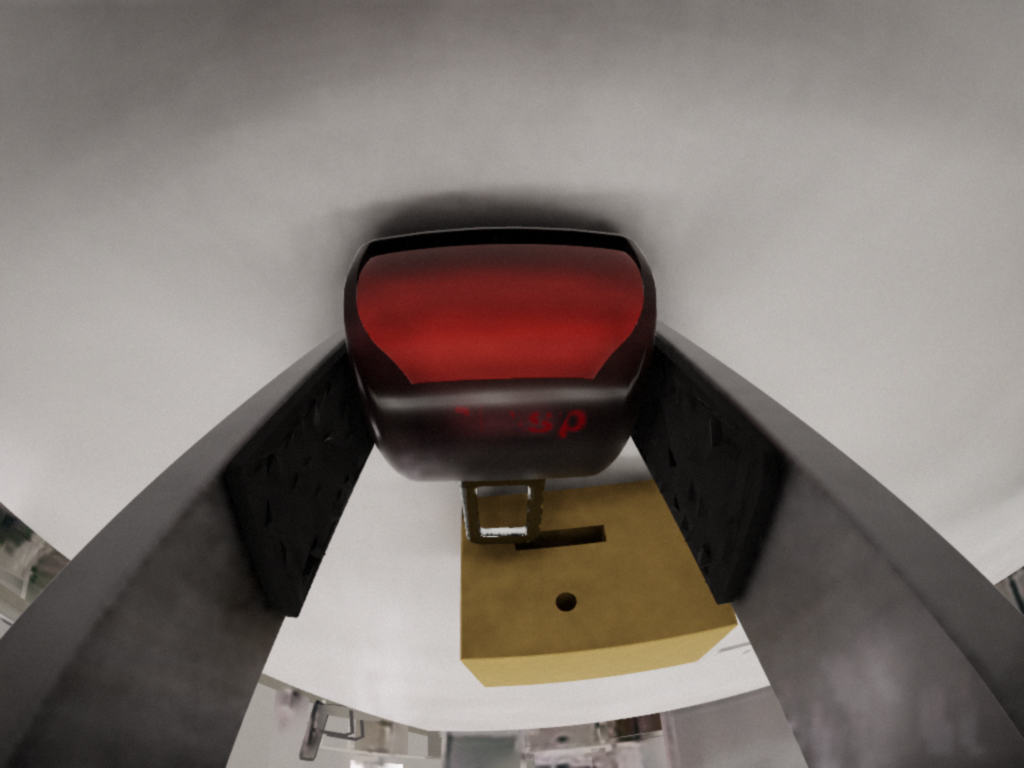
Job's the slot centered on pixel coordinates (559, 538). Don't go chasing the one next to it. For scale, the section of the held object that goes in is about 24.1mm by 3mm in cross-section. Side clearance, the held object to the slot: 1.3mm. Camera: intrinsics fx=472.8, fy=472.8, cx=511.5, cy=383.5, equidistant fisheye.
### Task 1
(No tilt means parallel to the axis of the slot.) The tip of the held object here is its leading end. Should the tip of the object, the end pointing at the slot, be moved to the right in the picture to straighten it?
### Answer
Yes

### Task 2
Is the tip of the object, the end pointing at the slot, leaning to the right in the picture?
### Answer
No

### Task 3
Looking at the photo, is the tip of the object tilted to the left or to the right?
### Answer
To the left.

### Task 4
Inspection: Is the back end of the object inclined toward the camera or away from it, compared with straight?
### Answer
The back end is inclined 2.4° away from the camera.

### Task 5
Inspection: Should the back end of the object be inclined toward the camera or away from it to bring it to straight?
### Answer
The back end should be inclined 2.4° toward the camera.

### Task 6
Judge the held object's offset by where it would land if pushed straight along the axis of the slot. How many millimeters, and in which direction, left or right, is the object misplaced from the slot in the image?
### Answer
15.9 mm, left
